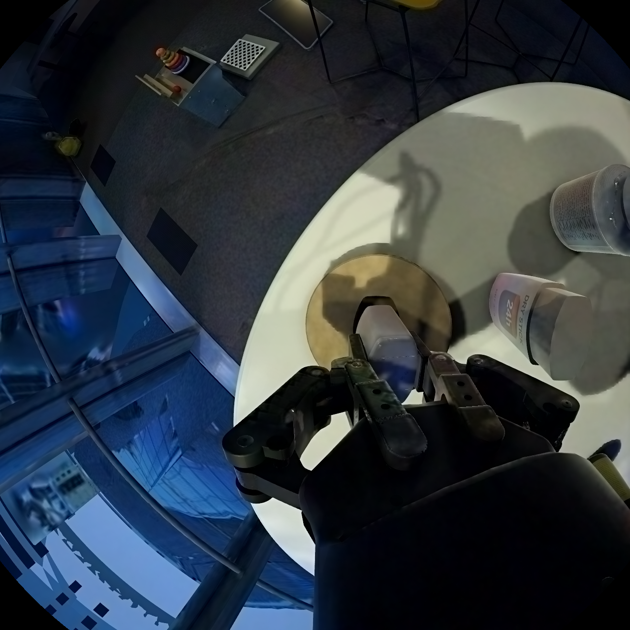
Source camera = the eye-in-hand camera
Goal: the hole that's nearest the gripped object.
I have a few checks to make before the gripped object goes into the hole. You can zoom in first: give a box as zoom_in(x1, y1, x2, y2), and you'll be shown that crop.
zoom_in(330, 270, 450, 390)
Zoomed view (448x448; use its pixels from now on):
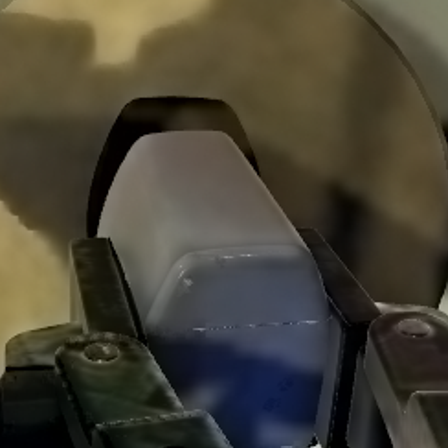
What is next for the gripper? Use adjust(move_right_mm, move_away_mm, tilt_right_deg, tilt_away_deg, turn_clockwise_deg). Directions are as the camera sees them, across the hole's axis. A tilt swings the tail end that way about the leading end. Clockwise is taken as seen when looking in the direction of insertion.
adjust(-1.5, -0.7, -19, -7, 0)
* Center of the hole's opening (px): (176, 228)
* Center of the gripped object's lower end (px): (177, 250)
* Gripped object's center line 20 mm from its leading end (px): (201, 312)
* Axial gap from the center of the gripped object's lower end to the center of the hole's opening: 0.0099 m
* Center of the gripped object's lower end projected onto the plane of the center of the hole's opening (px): (182, 234)
